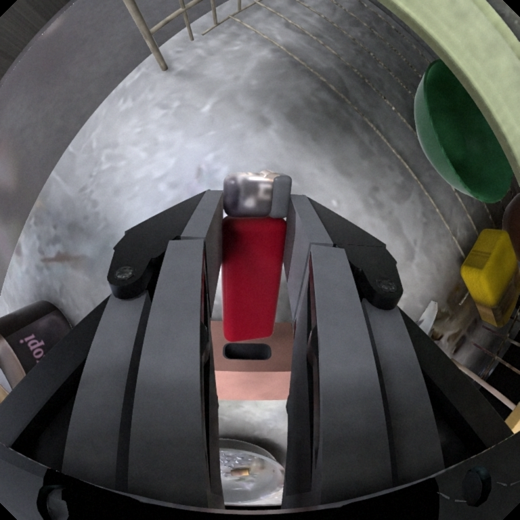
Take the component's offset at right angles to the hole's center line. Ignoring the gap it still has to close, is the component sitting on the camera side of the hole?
Yes
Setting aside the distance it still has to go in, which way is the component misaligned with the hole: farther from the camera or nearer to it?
Nearer
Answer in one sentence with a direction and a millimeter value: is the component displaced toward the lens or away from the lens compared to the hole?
It is displaced 6.4 mm toward the lens.
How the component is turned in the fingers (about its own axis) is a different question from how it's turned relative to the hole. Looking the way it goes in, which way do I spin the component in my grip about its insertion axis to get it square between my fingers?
Clockwise
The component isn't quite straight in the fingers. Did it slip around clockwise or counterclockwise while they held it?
It slipped around counterclockwise, 12.9 degrees.
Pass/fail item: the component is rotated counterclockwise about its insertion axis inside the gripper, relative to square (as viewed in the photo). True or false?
True
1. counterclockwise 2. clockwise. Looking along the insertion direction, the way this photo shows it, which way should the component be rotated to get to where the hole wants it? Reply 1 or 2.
2
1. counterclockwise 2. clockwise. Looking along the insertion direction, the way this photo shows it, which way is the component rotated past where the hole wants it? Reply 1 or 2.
1
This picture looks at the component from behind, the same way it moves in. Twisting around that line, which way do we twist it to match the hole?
Clockwise.
